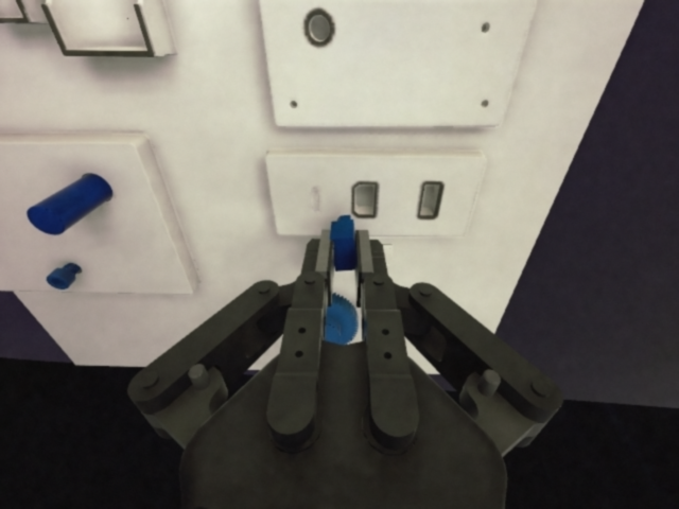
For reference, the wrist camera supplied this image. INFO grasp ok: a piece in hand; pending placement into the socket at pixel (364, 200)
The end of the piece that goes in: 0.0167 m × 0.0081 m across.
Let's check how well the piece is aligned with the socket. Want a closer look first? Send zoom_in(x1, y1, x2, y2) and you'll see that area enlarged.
zoom_in(290, 150, 410, 270)
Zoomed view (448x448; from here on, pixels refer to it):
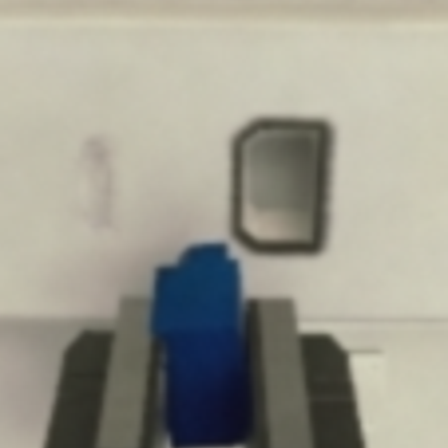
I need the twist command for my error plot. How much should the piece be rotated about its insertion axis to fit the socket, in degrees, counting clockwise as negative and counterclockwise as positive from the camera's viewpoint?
-7°
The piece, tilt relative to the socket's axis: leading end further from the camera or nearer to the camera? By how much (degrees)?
1 degree nearer
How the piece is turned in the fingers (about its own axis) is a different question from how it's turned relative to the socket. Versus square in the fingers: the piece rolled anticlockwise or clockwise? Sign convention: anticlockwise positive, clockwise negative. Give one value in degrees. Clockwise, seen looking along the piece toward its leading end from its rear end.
7
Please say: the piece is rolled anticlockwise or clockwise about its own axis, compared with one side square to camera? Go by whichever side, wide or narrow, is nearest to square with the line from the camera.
anticlockwise
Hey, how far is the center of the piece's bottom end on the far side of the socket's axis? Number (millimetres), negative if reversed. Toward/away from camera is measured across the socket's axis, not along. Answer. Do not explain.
13
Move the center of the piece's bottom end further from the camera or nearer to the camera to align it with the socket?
nearer
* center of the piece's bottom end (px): [208, 290]
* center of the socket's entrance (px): [279, 189]
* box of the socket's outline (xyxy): [242, 128, 319, 246]
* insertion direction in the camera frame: [0.03, -0.60, 0.80]
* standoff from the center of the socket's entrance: 8 mm
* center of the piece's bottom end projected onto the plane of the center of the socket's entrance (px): [208, 264]
